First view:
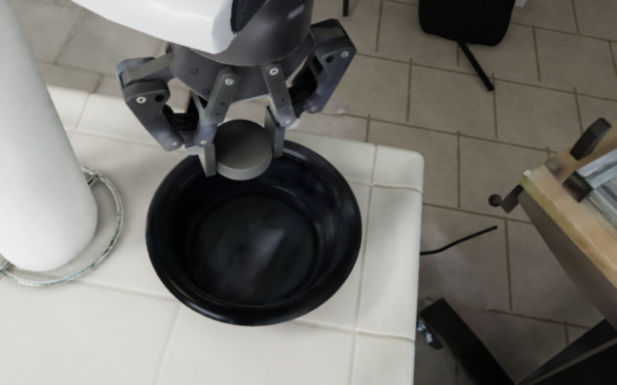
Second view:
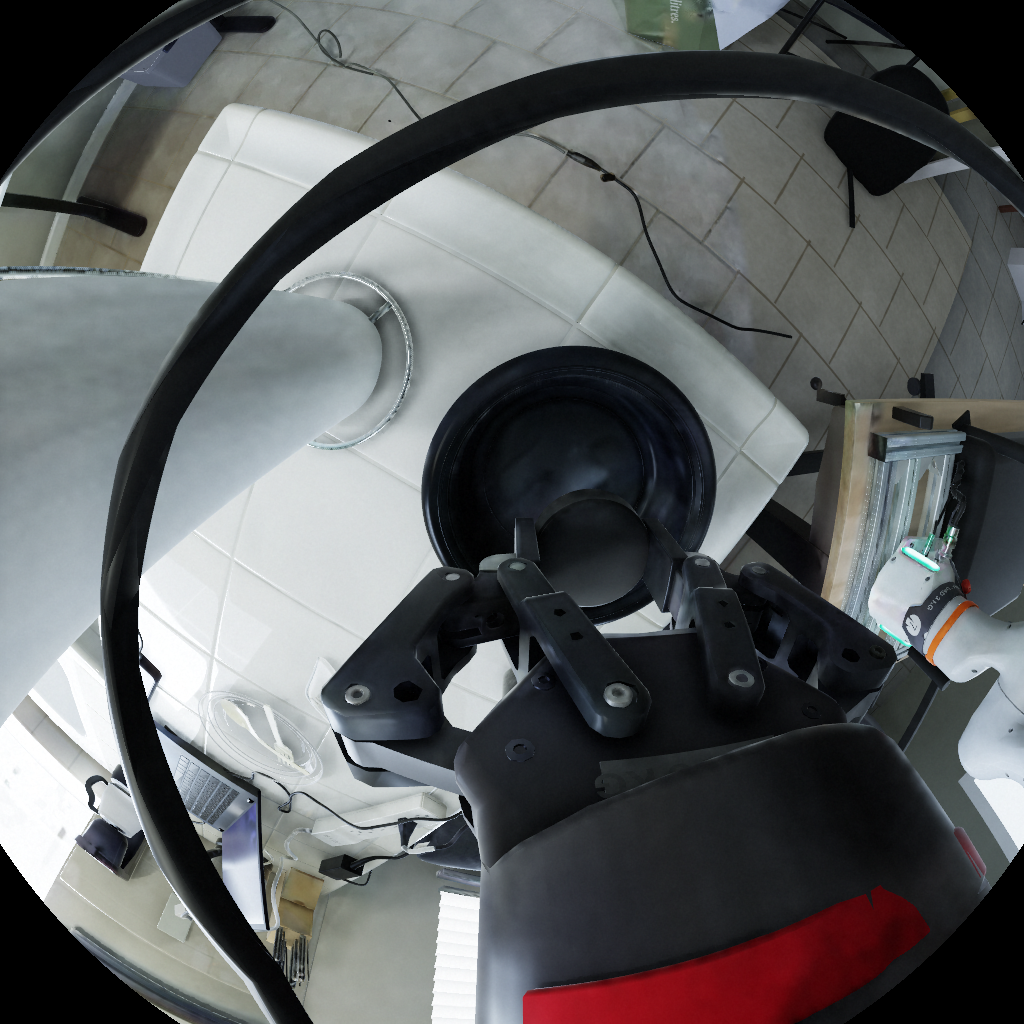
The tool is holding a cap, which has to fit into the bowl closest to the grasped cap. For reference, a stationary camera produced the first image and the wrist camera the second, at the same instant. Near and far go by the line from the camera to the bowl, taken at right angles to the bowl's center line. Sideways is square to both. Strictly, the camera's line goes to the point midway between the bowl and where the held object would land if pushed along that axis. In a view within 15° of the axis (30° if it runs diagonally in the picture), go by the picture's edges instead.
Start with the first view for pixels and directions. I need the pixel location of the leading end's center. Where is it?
[240, 154]
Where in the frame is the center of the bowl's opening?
[255, 217]
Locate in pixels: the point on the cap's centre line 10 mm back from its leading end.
[240, 146]
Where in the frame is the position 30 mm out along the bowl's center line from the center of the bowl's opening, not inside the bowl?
[255, 199]
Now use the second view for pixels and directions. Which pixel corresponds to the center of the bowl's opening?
[575, 505]
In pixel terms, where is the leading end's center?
[587, 542]
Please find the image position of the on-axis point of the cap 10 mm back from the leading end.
[591, 554]
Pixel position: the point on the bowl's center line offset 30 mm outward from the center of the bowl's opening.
[583, 526]
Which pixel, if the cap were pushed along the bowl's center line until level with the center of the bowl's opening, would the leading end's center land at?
[565, 483]
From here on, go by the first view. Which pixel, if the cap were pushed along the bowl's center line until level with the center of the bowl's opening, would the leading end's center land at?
[241, 206]
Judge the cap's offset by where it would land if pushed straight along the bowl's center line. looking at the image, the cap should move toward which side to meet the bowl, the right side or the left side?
the right side
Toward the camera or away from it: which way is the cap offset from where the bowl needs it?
Away
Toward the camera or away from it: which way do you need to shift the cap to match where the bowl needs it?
Toward
